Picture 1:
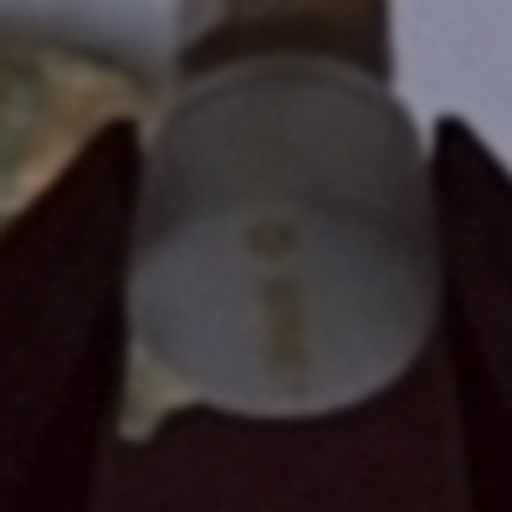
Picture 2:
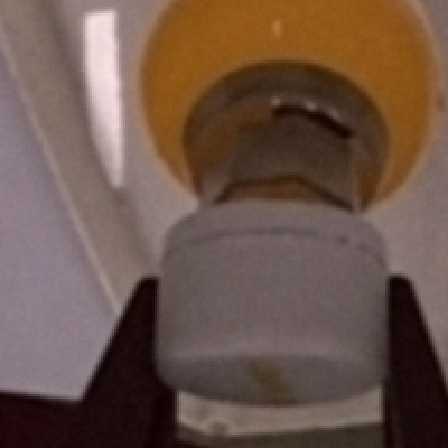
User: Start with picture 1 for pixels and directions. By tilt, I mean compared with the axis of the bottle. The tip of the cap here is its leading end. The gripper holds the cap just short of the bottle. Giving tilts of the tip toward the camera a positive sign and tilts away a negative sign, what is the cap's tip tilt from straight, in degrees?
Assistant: -23°
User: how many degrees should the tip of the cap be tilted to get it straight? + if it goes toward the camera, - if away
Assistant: +23°
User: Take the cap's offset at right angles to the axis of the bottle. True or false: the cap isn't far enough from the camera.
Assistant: False
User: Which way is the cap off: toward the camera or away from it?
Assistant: Away from the camera, 6 mm.
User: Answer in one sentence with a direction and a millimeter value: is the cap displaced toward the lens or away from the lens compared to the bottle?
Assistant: It is displaced 6 mm away from the lens.
